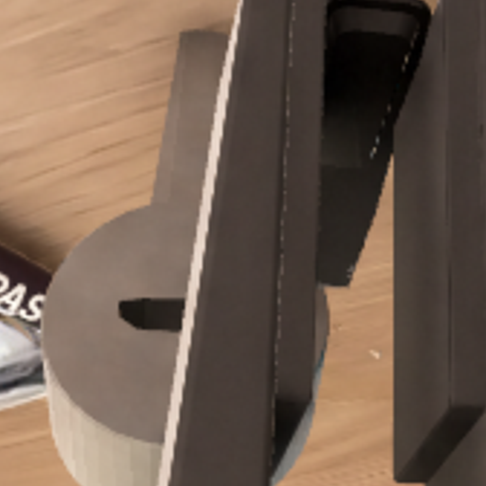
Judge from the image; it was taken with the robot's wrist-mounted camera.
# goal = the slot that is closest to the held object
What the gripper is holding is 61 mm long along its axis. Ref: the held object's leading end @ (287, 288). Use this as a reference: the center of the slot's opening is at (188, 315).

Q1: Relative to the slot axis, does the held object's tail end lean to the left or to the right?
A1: right

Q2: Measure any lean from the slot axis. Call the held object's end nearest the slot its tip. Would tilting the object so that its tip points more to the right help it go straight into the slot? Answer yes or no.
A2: yes

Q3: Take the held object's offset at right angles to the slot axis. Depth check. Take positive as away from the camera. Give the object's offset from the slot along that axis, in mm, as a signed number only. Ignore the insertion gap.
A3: -2.7

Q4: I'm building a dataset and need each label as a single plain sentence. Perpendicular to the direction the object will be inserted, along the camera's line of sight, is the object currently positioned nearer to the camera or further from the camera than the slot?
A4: It is positioned nearer to the camera.

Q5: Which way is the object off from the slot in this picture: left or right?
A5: right

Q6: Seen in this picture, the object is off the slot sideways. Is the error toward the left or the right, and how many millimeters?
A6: Toward the right, 12.3 mm

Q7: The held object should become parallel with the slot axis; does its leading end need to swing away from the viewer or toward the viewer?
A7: toward

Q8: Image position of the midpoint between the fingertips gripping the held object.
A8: (362, 42)

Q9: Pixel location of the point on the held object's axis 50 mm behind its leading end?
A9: (362, 67)

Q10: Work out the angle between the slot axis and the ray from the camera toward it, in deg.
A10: 29 deg

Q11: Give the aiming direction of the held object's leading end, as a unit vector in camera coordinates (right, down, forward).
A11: [-0.27, 0.55, 0.79]

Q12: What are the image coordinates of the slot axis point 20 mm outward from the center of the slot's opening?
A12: (191, 234)

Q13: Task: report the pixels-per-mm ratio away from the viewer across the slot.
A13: 6.7

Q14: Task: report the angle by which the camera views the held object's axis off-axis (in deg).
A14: 27 deg

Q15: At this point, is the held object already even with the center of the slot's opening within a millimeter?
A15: no

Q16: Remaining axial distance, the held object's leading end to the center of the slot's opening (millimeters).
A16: 13.3 mm

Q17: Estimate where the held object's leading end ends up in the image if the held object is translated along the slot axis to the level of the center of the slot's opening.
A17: (280, 338)
